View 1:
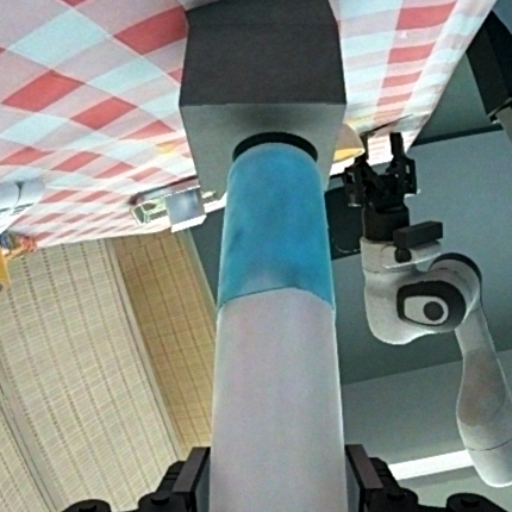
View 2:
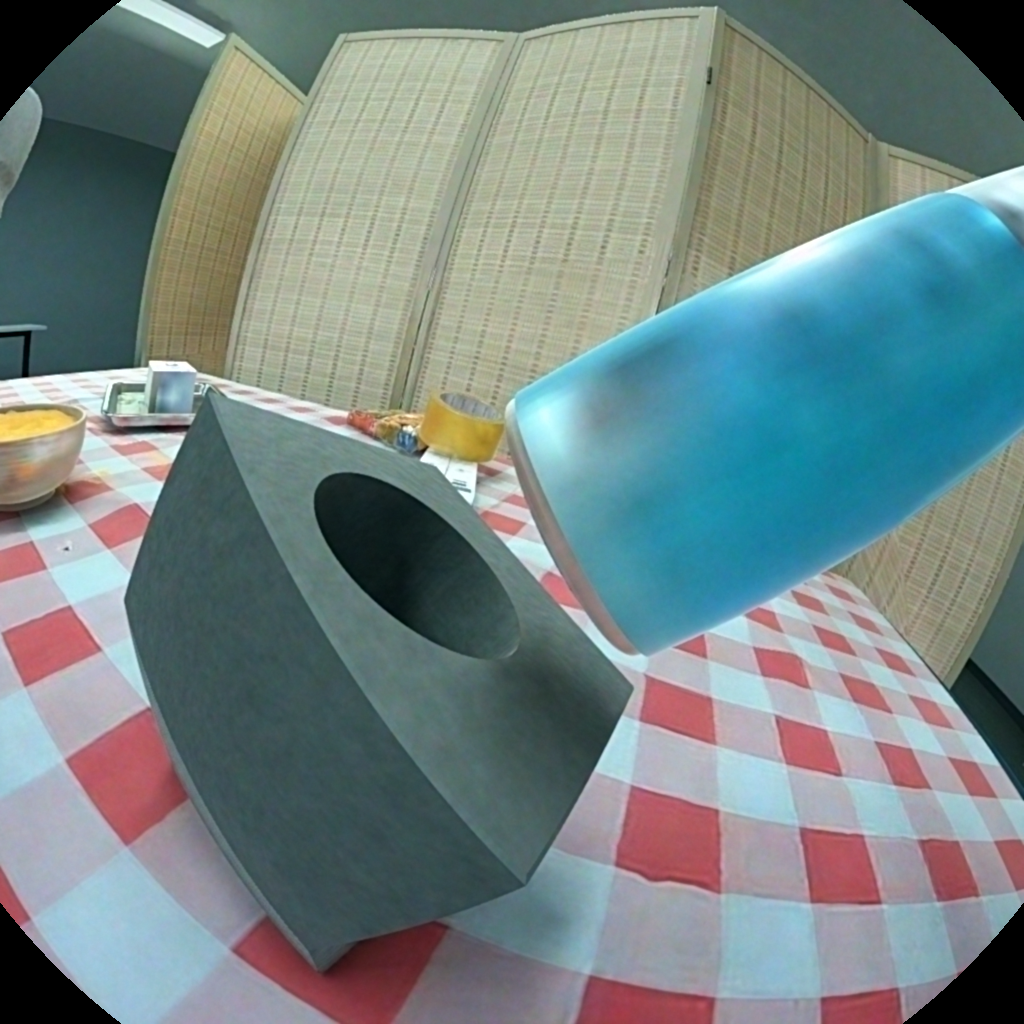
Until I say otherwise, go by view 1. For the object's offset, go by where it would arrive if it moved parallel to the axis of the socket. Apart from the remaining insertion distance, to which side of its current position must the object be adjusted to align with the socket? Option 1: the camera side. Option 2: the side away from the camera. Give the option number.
2

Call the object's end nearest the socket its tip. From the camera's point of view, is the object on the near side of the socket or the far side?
The near side.

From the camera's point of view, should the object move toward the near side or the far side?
Toward the far side.

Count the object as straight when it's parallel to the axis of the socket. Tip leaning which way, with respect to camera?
Away from the camera.

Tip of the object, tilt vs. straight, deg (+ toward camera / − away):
-20°

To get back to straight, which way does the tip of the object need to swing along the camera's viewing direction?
Toward the camera
